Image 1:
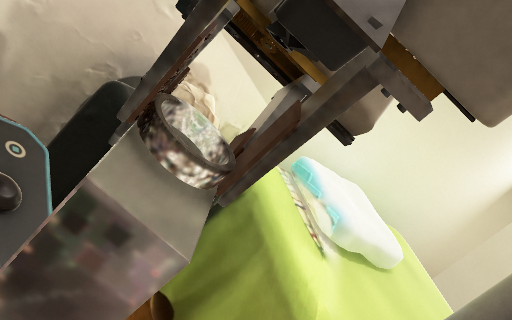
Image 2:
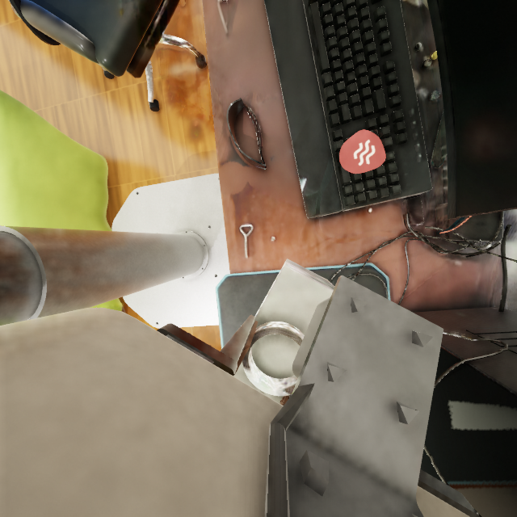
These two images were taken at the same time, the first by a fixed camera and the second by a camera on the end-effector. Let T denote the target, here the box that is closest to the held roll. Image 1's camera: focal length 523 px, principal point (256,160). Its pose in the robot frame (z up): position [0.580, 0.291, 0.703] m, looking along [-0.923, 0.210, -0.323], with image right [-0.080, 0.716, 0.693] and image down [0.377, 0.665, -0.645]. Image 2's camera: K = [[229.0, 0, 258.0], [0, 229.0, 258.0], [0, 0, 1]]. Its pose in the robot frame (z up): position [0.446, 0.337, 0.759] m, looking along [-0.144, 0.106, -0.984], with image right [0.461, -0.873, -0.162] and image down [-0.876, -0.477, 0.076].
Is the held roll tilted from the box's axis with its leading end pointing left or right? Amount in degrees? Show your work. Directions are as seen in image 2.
Leading end at (277,353)
10 mm back along its center line: (276,361)
If it were straight, that would be at (276,360)
The difference has a component of 0.2 px right
At about 1.6 px/mm, that's 0.2 / 1.6 = 0.1 mm
Its tail end leans asin(0.1 / 10) = 1° that way, so its leading end points left
Answer: left, 1°
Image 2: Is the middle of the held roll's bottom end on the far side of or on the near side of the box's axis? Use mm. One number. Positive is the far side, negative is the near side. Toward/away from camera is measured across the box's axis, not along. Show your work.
Image 2: leading end at (277,353), box at (280,341)
Image 1: leading end at (178,150), box at (173,164)
Let g be the gap along the axis, d the offset away from image 2's camera, and s the offset to the right in image 2
s ≈ -0.2 mm
In image 2 it looks 7.3 mm out along the axis: 0.42 g + 0.91 d = 7.3
In image 1 it looks 5.8 mm out along the axis: 0.9 g + 0.39 d - 0.19 s = 5.8
Solving: g = 3.7 mm, d = 6.3 mm
Answer: +6.3
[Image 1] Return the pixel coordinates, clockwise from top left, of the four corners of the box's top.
(160,95), (229,158), (193,264), (85,173)
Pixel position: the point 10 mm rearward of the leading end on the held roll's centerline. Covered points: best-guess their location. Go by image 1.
(193,134)
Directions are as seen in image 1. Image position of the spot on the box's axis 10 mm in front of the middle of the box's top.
(189,148)
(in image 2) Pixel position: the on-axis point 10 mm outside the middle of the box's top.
(278,348)
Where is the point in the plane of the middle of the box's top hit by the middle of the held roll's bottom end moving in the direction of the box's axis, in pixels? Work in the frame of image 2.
(278,350)
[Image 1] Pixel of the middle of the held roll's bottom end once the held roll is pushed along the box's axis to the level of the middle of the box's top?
(173,155)
